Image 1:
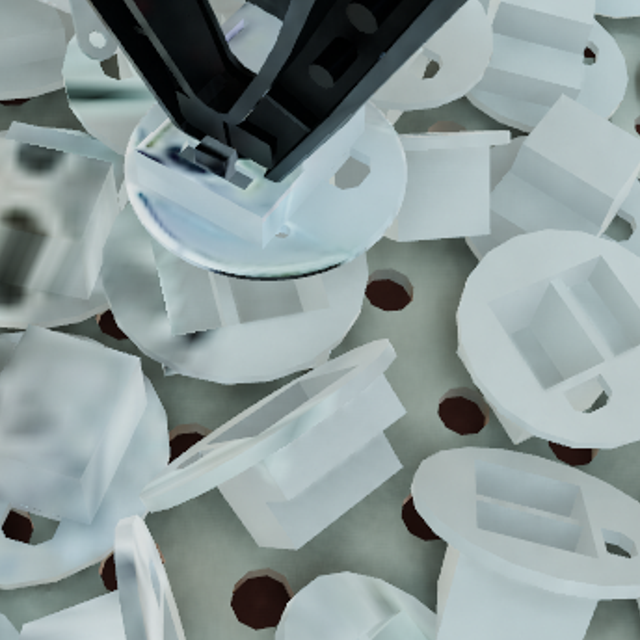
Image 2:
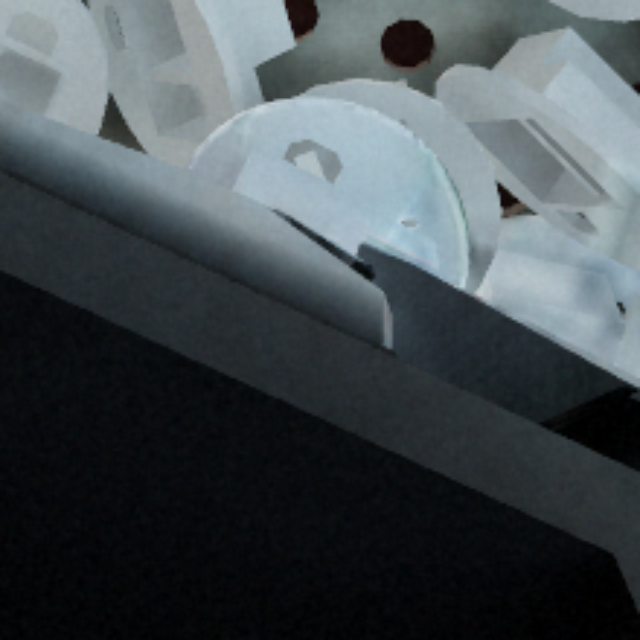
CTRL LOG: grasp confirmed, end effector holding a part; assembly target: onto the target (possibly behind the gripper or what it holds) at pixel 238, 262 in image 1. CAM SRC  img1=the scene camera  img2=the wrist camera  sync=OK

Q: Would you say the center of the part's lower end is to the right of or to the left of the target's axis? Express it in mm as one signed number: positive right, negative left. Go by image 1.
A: +2.8
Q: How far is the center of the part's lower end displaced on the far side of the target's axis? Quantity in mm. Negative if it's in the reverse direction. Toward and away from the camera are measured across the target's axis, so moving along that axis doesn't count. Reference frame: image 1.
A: +5.0
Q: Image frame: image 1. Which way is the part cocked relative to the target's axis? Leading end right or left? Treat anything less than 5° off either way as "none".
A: none
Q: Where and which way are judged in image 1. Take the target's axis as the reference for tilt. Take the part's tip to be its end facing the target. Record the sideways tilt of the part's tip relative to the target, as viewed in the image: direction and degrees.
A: Right, 4°
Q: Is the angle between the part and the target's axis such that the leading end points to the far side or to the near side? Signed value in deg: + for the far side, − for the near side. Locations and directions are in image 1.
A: -1
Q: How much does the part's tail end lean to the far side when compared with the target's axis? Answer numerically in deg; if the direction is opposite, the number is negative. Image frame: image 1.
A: +1
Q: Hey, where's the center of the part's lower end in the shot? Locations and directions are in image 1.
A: (269,176)
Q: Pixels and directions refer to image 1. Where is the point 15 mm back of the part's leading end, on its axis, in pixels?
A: (269,90)
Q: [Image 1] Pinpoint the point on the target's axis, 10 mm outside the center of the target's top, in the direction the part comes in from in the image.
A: (242,216)
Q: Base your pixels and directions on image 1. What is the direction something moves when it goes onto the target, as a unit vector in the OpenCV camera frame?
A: [-0.24, 0.55, 0.80]
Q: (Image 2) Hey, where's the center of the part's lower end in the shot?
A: (316,234)
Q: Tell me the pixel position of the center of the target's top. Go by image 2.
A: (363,214)
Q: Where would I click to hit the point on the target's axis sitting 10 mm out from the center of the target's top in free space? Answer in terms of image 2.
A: (363,248)
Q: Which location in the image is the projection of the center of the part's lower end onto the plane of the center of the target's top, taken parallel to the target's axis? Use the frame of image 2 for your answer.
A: (321,194)
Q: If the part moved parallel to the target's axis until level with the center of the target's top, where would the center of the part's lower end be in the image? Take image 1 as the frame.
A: (263,232)
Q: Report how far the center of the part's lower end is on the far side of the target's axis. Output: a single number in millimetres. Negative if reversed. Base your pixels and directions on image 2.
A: -2.1
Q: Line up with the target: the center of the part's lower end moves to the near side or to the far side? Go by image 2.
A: Far side
